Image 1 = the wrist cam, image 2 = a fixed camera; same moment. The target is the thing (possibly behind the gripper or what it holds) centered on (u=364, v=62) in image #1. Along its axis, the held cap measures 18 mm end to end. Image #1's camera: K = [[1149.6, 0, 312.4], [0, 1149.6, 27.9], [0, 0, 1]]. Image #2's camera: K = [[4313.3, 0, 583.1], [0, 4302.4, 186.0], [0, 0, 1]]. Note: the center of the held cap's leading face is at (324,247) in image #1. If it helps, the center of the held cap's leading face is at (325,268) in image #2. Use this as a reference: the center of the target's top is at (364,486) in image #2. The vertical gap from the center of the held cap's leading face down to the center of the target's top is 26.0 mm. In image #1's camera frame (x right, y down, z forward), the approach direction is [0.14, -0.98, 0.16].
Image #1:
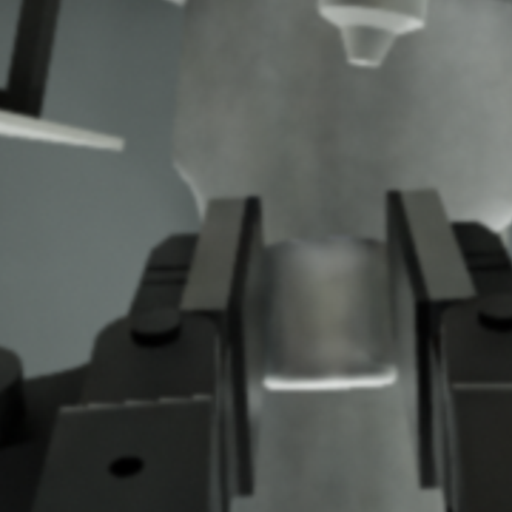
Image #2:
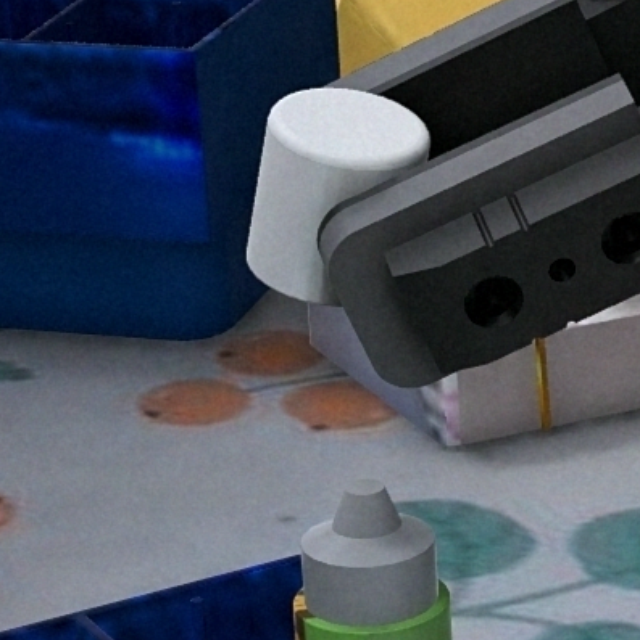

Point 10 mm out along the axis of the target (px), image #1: (355,133)
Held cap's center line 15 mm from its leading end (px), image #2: (346,148)
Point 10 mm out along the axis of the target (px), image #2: (359,405)
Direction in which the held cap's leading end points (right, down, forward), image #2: [-0.17, 0.88, 0.45]
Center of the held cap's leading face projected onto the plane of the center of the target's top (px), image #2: (339,482)
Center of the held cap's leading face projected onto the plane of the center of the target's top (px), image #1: (348,63)
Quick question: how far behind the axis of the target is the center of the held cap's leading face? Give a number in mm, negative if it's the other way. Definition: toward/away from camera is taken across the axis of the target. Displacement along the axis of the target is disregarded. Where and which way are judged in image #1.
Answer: 2
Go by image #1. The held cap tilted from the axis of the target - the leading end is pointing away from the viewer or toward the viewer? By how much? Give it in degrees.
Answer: Away, 10.2°
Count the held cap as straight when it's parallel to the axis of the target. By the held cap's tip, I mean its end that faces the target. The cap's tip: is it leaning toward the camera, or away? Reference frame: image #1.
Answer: away
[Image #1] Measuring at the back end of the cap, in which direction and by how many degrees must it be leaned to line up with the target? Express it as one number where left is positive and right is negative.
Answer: +10.1°
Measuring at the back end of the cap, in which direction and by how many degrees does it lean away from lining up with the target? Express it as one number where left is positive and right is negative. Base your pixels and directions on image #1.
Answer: -10.1°
